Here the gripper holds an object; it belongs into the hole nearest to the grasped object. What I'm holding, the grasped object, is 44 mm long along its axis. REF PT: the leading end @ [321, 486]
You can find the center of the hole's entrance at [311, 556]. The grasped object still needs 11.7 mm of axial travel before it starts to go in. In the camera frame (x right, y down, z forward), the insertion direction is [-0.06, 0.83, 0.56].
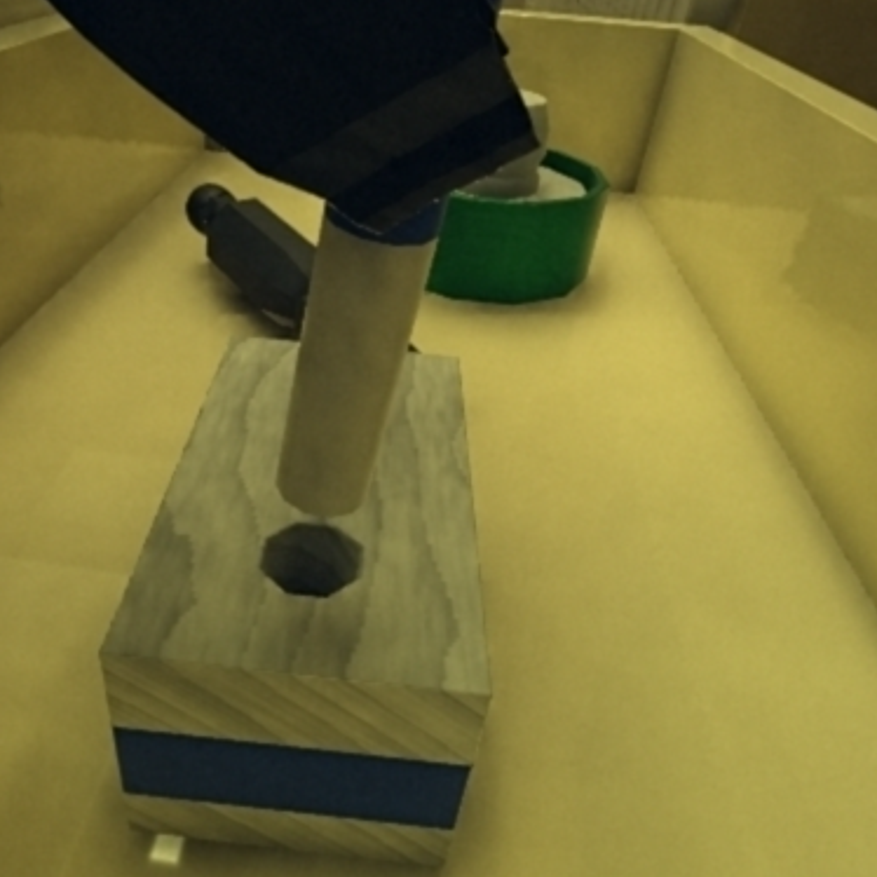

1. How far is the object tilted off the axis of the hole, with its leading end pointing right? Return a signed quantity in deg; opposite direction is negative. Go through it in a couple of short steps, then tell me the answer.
Leading end at [321, 486]
20 mm back along its center line: [362, 302]
If it were straight, that would be at [333, 294]
The difference has a component of 29.8 px right
At about 12.44 px/mm, that's 29.8 / 12.44 = 2.4 mm
Its rear end leans asin(2.4 / 20) = 7° that way, so its leading end points left
Final answer: -7
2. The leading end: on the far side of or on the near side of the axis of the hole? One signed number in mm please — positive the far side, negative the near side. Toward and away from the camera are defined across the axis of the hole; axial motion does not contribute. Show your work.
Leading end at [321, 486], hole at [311, 556]
Gap along the axis ≈ 11.7 mm
Pushed straight in, it lands at [315, 574]
Its miss has a component of 17.6 px to the near side
Scale that way ≈ 6.88 px/mm
Offset = 17.6 / 6.88 = 2.6 mm
Final answer: -2.6
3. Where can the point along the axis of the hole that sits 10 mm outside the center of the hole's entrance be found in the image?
[316, 483]
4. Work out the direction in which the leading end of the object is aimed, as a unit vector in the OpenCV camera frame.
[-0.18, 0.79, 0.58]
